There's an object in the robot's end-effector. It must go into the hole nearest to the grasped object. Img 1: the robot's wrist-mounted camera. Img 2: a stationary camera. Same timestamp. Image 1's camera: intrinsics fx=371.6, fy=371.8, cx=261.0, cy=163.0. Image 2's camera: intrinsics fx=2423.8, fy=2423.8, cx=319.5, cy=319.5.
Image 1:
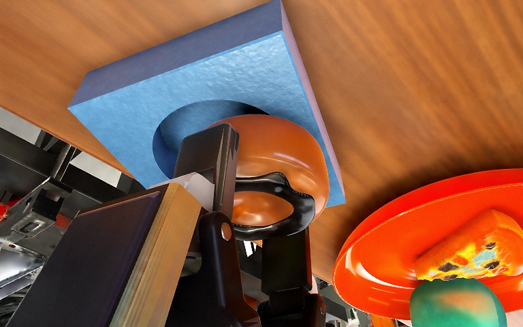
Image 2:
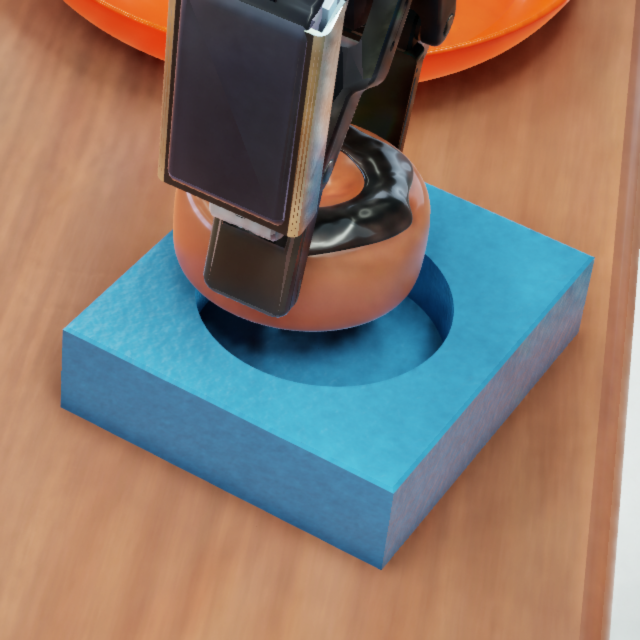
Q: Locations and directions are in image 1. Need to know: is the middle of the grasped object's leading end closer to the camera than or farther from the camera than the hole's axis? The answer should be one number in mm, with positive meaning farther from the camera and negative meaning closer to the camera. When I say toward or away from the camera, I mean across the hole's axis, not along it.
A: 0.3

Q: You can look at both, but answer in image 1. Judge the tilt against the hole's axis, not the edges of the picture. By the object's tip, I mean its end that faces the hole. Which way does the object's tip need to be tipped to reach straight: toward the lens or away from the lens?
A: Away from the lens, by 3.1°.

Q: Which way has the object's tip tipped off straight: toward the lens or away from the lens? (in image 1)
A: Toward the lens, by 3.1°.

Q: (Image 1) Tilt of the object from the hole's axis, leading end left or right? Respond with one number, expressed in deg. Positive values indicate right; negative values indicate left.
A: -1.6

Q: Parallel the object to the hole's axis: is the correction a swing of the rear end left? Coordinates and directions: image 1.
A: yes

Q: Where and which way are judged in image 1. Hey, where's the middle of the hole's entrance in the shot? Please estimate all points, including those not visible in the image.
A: [223, 156]

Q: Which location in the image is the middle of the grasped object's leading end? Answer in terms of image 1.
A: [254, 161]

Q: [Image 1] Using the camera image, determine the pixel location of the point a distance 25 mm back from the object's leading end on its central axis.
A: [255, 210]

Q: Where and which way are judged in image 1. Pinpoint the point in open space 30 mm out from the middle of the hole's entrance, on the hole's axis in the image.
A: [218, 212]

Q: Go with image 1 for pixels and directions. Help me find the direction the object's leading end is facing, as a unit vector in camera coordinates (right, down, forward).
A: [-0.02, -0.77, 0.64]

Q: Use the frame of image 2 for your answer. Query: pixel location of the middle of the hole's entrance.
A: [324, 297]

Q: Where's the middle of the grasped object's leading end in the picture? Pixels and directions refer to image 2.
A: [296, 258]

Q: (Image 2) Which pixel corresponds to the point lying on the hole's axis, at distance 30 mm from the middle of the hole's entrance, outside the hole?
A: [337, 198]

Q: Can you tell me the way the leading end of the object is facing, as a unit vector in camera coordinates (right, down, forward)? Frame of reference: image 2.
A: [-0.12, 0.78, 0.62]

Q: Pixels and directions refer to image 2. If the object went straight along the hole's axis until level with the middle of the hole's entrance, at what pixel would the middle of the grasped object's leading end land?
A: [295, 263]

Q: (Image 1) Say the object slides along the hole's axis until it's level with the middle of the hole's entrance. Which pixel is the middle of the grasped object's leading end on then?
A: [254, 158]
